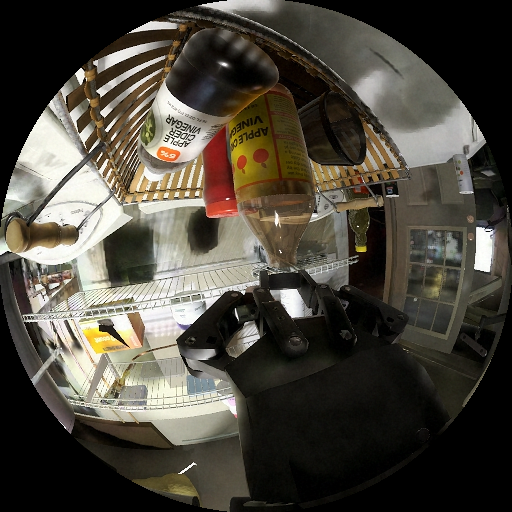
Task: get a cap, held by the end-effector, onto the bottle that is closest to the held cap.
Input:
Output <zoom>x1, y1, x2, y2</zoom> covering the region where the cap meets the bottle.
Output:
<zoom>230, 240, 330, 340</zoom>
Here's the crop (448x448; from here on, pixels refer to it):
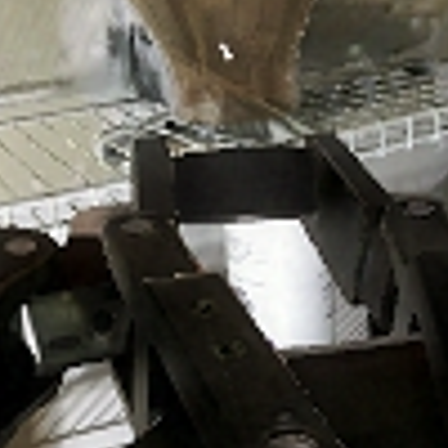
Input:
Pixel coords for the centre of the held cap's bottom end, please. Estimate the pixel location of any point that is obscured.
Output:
[242, 153]
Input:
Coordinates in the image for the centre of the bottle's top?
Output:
[235, 110]
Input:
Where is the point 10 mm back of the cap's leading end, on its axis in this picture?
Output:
[244, 202]
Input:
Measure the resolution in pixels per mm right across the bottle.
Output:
4.9
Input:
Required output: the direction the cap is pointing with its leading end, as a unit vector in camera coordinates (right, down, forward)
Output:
[-0.04, -0.98, 0.20]
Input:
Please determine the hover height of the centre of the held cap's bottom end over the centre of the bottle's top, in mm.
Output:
8.4 mm
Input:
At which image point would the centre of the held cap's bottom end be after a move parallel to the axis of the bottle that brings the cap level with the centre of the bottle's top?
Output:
[239, 112]
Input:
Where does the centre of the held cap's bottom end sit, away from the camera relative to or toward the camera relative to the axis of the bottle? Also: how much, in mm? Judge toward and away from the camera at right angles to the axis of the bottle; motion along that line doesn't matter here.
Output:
Hard to tell from this view: somewhere between 15.0 mm toward and 3.0 mm away. I'd look again from closer, or from another side.
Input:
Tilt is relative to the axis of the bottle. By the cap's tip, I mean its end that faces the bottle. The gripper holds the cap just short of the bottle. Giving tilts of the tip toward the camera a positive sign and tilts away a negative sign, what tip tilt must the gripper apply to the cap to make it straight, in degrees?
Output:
+20°
